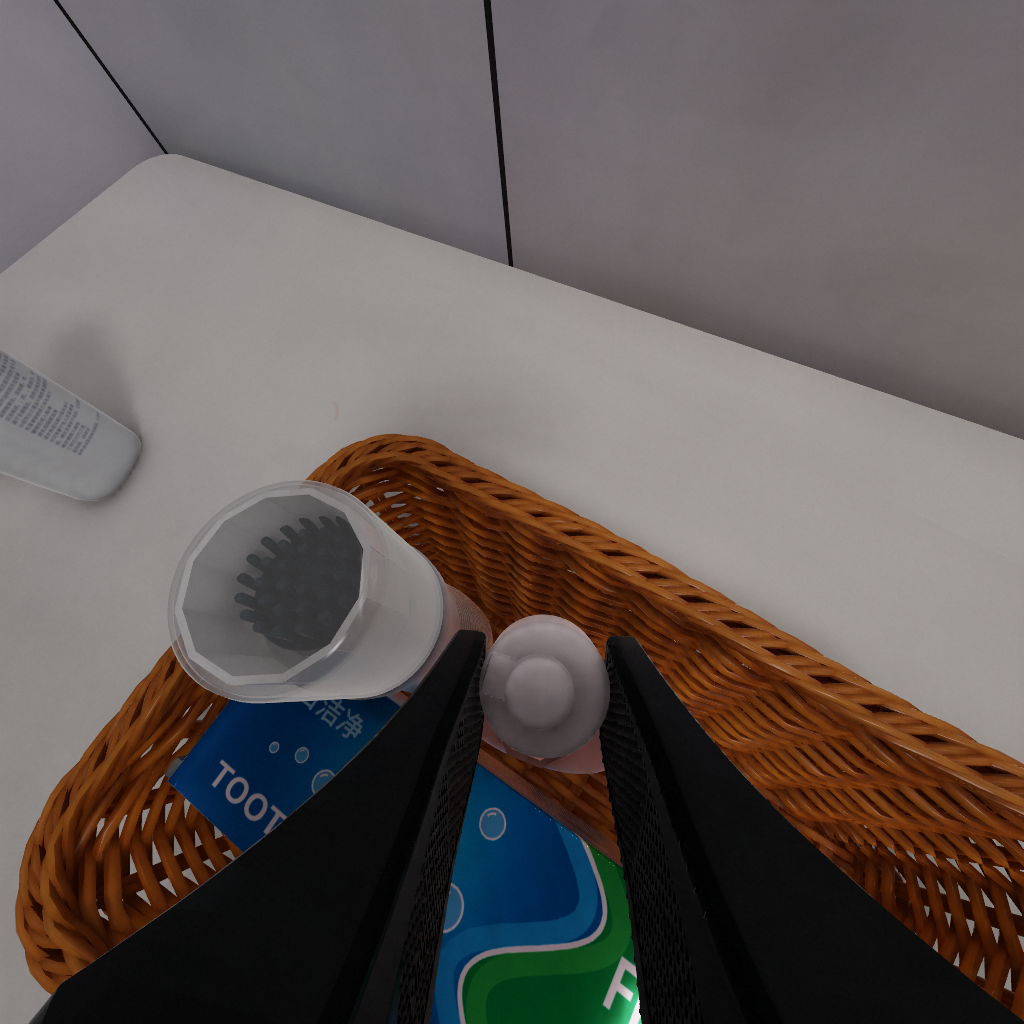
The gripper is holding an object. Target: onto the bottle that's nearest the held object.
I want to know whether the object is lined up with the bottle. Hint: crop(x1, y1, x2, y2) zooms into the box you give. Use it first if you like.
crop(380, 510, 700, 830)
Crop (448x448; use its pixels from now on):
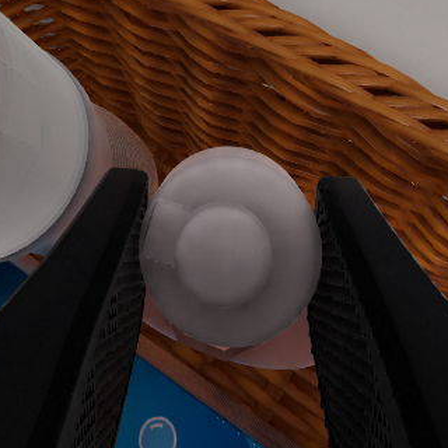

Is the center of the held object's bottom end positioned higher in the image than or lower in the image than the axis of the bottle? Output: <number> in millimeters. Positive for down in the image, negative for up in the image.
-9.7

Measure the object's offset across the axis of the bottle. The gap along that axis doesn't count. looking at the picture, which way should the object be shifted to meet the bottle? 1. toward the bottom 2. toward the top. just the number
1

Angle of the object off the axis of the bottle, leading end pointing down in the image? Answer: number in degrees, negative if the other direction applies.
-14.2

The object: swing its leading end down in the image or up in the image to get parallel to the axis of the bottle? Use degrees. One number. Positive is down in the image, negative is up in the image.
+14.2
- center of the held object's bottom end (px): (229, 226)
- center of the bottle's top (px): (220, 290)
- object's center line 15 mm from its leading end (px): (229, 252)
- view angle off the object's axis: 13.0°
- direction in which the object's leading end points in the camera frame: [0.07, 0.13, 0.99]

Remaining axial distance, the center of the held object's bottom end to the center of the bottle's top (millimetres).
Can't tell exactly when looking along the axis: about 0 to 8 mm. A side view would settle it.
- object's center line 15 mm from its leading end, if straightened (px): (227, 224)
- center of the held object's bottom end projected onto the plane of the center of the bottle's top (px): (229, 227)
